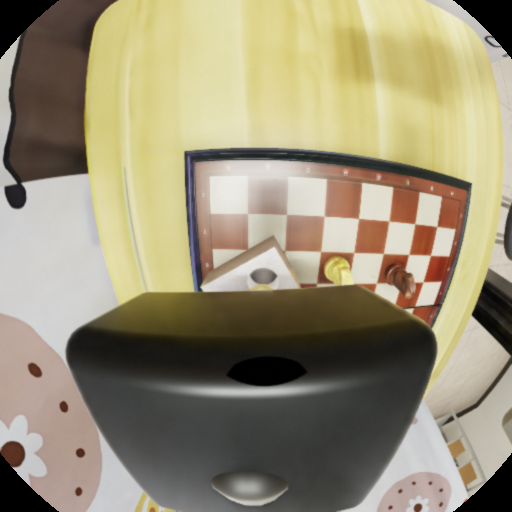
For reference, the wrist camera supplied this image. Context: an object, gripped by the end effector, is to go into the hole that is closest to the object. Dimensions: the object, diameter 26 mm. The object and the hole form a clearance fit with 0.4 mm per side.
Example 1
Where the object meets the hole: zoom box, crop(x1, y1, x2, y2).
crop(220, 240, 320, 340)
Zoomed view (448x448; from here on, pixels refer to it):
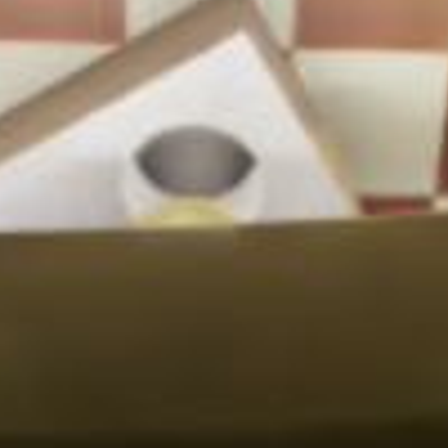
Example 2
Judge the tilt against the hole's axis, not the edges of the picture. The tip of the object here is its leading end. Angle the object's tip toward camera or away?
away
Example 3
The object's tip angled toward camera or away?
toward
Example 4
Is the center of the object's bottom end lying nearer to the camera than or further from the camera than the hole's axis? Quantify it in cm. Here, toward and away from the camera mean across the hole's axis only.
0.60 cm further
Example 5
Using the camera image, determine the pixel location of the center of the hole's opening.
x=193, y=189
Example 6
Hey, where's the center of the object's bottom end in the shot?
x=190, y=248
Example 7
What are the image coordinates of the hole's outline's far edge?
x=190, y=249
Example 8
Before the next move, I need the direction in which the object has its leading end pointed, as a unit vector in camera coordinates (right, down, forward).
[0.04, -0.54, 0.84]
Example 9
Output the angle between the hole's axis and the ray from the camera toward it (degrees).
28
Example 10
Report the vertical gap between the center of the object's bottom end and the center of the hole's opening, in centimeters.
1.15
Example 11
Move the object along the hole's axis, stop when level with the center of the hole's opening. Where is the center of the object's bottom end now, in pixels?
x=191, y=216
